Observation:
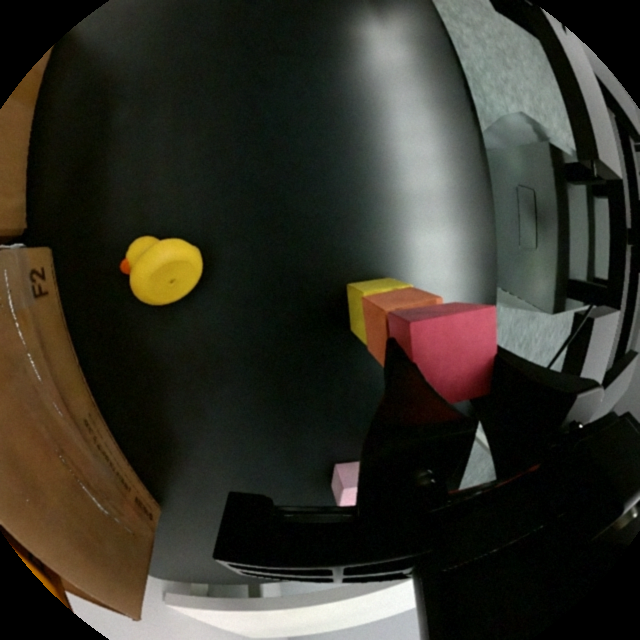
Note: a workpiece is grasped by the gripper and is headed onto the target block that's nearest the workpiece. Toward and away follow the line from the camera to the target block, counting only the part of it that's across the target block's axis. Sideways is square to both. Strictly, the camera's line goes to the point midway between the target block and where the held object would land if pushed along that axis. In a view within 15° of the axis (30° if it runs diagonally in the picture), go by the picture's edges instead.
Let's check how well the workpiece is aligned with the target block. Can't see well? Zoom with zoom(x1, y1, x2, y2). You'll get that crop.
zoom(340, 240, 520, 420)
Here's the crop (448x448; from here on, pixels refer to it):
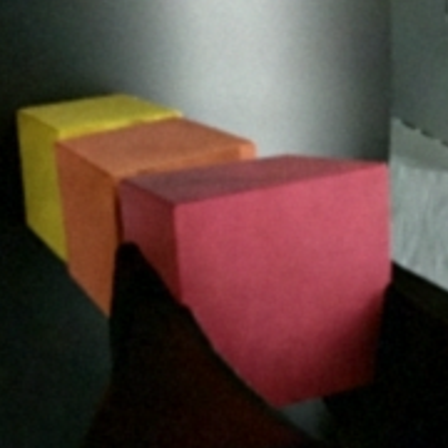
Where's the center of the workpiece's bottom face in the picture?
(214, 252)
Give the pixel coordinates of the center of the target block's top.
(193, 239)
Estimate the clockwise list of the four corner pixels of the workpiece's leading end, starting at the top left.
(116, 177), (288, 152), (295, 318), (132, 350)
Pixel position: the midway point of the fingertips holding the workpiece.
(221, 274)
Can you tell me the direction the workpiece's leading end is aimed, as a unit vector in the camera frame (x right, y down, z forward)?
[0.03, -0.13, 0.99]
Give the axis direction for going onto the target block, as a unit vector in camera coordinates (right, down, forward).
[-0.18, -0.27, 0.95]
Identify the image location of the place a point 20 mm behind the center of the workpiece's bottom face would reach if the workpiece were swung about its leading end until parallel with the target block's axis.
(273, 291)
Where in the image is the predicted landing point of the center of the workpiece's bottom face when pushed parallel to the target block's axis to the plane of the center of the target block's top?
(195, 240)
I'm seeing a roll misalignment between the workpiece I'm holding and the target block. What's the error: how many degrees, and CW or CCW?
2.6° CW
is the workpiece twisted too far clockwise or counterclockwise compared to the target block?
clockwise
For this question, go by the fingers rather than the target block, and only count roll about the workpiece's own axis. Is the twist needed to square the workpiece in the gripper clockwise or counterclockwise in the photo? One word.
clockwise
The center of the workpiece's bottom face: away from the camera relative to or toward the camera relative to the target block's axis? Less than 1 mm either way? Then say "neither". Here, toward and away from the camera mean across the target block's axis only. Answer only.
neither
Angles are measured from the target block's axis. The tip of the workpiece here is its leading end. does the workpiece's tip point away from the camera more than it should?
yes
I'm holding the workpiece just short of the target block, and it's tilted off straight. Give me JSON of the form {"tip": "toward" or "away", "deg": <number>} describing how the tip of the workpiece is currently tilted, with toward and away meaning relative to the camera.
{"tip": "away", "deg": 14.6}
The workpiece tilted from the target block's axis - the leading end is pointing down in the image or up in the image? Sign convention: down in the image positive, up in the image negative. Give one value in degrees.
0.9
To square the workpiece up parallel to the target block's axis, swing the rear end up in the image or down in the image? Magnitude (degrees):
0.9 degrees down
